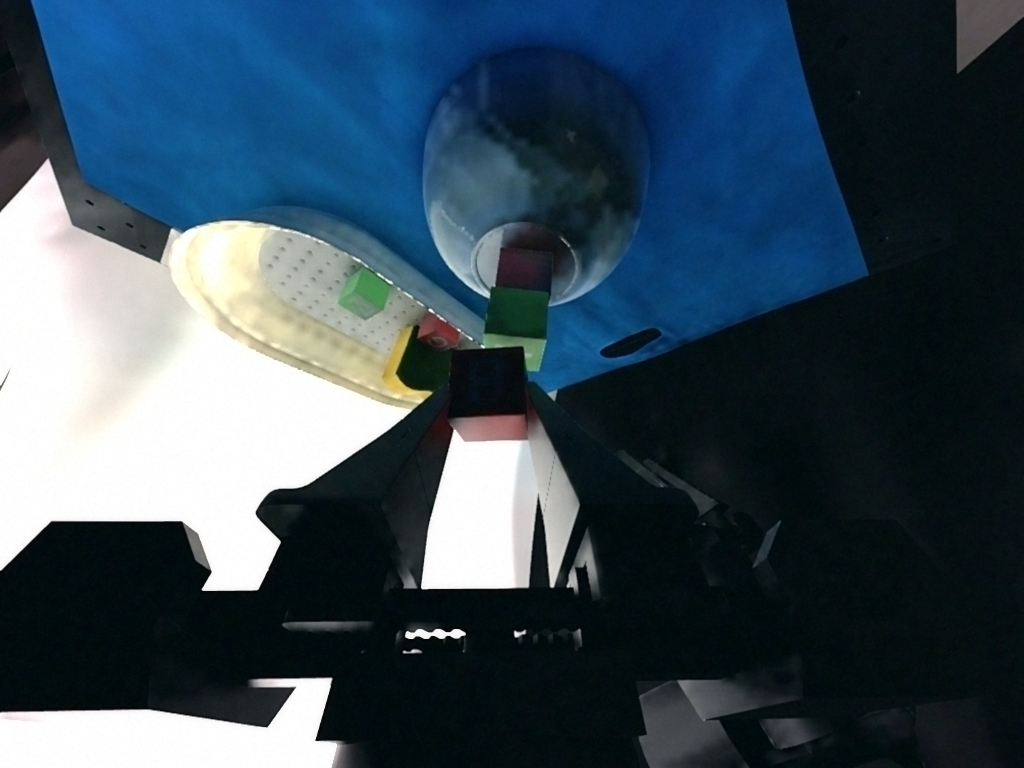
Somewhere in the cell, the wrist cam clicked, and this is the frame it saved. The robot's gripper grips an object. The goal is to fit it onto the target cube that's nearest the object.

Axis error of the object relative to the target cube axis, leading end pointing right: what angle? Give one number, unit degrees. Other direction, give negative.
-5
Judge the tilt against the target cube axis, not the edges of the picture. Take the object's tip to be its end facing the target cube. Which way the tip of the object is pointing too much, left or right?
It points too much to the left.
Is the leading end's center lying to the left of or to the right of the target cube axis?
left
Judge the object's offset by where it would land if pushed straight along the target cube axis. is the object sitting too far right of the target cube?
no
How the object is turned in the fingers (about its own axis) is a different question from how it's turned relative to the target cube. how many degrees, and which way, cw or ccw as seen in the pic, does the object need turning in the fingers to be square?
8° cw
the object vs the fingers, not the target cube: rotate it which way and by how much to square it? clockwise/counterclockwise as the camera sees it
clockwise, 8°
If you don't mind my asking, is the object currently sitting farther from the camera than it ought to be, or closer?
closer
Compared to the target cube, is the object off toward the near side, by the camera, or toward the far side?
Toward the near side, 13.9 mm.
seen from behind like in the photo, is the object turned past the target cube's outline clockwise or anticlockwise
anticlockwise
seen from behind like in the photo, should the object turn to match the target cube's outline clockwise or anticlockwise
clockwise
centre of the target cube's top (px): (512, 354)
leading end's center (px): (492, 366)
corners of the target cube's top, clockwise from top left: (482, 333), (546, 340), (538, 371), (484, 366)
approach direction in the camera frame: [0.09, -0.88, 0.46]
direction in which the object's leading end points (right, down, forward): [0.00, -0.89, 0.46]
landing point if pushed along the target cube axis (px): (496, 335)
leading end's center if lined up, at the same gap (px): (509, 382)
